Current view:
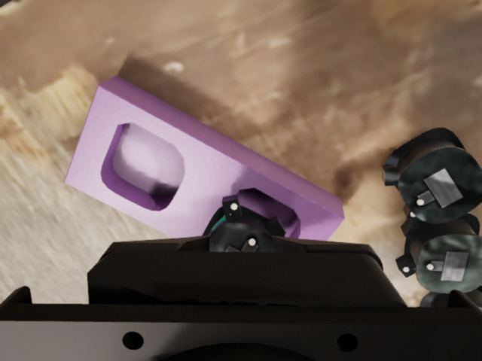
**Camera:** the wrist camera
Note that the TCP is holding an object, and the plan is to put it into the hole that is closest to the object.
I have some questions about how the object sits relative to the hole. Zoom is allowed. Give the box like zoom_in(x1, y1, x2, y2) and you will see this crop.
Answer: zoom_in(140, 130, 330, 320)
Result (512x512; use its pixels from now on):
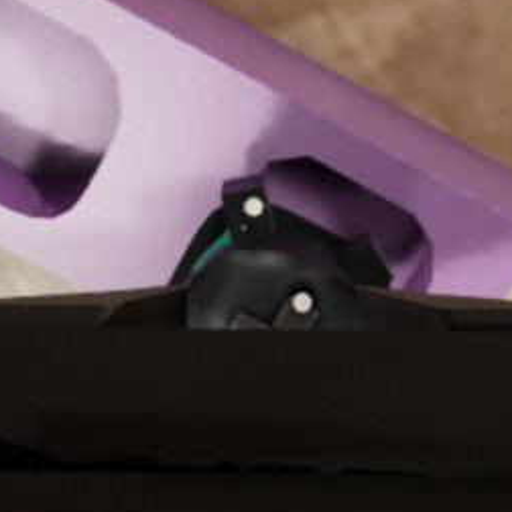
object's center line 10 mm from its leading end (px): (276, 321)
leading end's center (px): (276, 298)
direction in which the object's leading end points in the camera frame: [0.00, -0.24, 0.97]
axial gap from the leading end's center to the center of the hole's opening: 8.7 mm
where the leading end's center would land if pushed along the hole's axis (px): (282, 271)
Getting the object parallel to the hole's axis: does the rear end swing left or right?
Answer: left
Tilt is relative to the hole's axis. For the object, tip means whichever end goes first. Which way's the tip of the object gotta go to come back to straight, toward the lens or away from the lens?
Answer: Toward
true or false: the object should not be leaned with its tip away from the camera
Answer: true
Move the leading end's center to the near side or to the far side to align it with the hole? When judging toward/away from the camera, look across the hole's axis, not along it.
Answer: near side
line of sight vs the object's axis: 22 degrees
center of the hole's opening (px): (320, 271)
